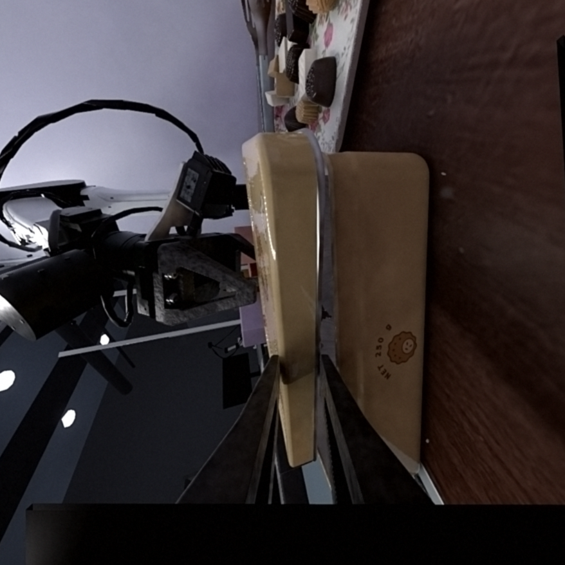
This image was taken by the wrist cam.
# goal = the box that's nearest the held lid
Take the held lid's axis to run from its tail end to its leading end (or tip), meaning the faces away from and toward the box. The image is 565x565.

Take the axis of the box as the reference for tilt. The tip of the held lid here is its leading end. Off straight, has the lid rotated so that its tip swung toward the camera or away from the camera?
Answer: Toward the camera

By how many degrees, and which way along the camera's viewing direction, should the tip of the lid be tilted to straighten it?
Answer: 3° away from the camera

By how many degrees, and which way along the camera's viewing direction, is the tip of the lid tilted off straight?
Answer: 3° toward the camera

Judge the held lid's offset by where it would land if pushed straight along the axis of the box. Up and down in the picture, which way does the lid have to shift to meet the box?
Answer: Down

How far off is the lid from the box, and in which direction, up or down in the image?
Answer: 12.4 mm up

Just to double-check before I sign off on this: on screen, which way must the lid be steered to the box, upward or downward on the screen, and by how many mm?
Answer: Downward, 12.4 mm
